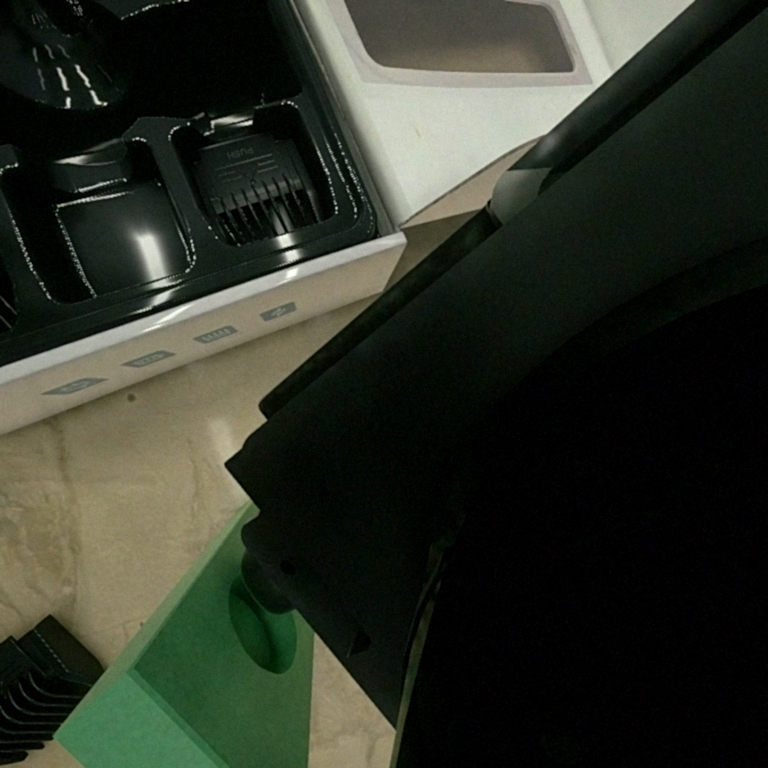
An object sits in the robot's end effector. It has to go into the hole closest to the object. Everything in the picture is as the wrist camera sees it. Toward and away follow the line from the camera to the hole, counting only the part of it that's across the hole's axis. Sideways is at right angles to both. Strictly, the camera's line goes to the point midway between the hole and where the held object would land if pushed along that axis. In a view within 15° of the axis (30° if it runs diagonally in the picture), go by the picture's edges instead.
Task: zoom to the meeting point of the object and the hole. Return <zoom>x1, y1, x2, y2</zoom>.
<zoom>80, 440, 350, 710</zoom>
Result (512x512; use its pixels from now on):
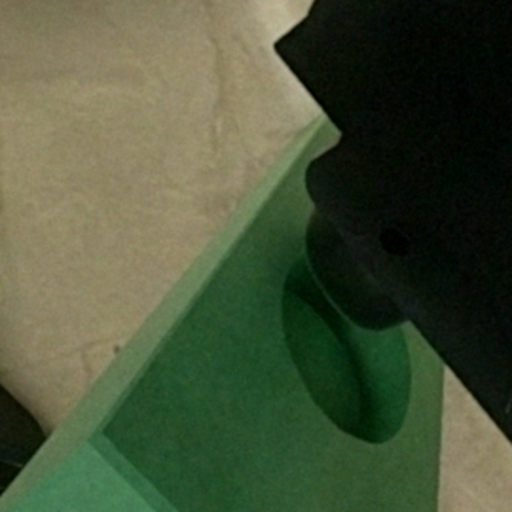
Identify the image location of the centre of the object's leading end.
[334, 278]
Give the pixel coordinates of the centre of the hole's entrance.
[350, 333]
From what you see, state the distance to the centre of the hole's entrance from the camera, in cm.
13.1 cm
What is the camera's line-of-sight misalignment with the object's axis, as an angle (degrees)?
70 degrees
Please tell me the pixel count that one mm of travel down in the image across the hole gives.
6.2
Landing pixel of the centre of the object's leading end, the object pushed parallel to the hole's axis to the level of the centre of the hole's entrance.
[324, 286]
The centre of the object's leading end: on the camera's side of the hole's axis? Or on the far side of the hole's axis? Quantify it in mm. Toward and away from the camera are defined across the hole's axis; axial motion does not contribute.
far side, 1 mm
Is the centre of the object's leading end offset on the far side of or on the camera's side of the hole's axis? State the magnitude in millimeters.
far side, 1 mm
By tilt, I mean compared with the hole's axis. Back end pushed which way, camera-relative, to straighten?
Toward the camera.
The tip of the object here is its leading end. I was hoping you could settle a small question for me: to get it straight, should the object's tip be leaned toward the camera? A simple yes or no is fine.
No
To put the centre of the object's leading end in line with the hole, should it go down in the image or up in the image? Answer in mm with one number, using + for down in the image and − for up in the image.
9
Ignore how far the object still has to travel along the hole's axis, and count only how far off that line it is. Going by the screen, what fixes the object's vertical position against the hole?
Bring it lower
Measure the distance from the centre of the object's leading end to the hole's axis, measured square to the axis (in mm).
9 mm
